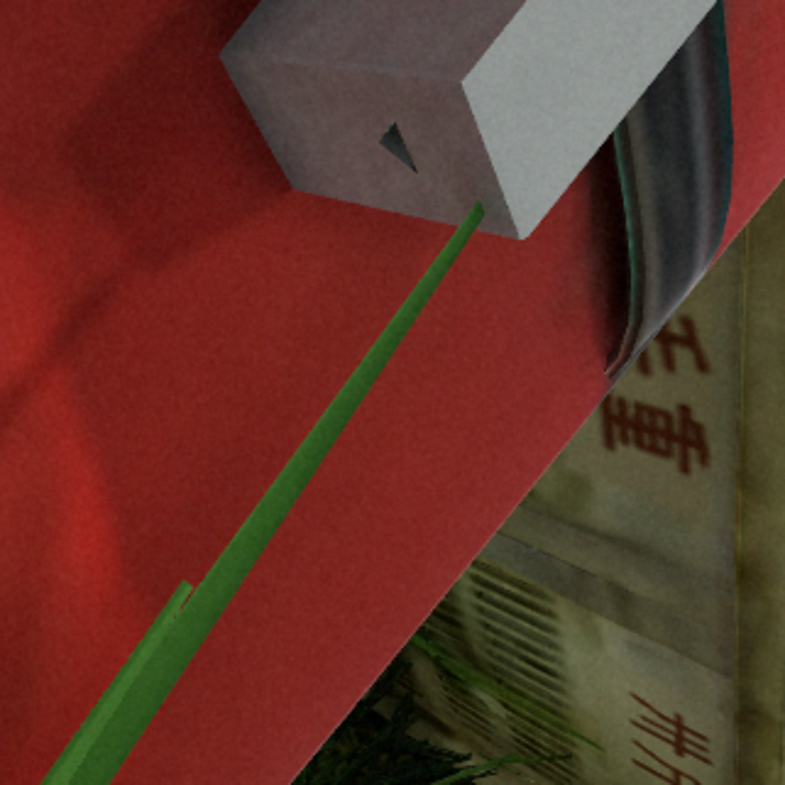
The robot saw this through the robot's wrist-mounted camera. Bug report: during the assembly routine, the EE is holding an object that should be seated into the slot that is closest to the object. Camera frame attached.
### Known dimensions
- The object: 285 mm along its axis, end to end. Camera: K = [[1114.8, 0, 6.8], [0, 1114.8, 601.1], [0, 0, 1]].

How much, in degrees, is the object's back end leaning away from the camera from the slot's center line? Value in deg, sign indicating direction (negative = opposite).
-3.5
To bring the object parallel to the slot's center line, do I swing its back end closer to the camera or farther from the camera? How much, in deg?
3.5° farther
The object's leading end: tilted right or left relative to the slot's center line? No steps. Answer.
Left
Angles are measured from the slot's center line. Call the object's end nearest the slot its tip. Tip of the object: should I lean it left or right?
Right.
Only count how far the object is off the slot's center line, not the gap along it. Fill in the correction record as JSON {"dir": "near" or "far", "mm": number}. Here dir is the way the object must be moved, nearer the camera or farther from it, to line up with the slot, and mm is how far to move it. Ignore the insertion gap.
{"dir": "far", "mm": 1.4}
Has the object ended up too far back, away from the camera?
No
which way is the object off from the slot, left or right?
right
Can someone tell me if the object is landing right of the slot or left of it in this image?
It's landing right of it.
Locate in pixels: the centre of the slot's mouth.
(392, 144)
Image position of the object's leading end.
(480, 206)
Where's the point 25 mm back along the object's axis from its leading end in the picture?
(315, 440)
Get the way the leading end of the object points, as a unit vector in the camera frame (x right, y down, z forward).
[0.58, -0.81, 0.06]
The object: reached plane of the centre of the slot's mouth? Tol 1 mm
Yes
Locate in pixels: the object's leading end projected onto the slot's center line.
(389, 148)
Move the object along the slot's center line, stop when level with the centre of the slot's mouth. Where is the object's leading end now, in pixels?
(483, 202)
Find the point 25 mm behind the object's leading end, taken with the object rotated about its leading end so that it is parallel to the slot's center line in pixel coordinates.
(297, 434)
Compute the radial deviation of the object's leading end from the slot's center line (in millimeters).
9.3
